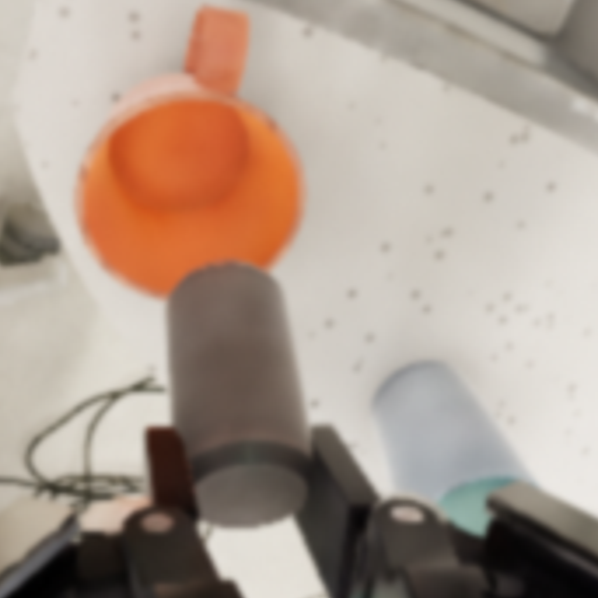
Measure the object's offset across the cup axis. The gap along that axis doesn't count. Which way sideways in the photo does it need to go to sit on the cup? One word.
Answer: left
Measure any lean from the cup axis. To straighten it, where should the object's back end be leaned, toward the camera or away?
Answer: It should be leaned toward the camera.
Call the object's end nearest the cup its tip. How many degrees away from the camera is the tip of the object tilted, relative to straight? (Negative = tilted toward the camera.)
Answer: -13°
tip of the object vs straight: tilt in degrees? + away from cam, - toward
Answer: -13°
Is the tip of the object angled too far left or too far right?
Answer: Too far right
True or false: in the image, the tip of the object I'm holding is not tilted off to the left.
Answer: True
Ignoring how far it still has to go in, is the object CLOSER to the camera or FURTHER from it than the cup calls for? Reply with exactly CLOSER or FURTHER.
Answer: FURTHER
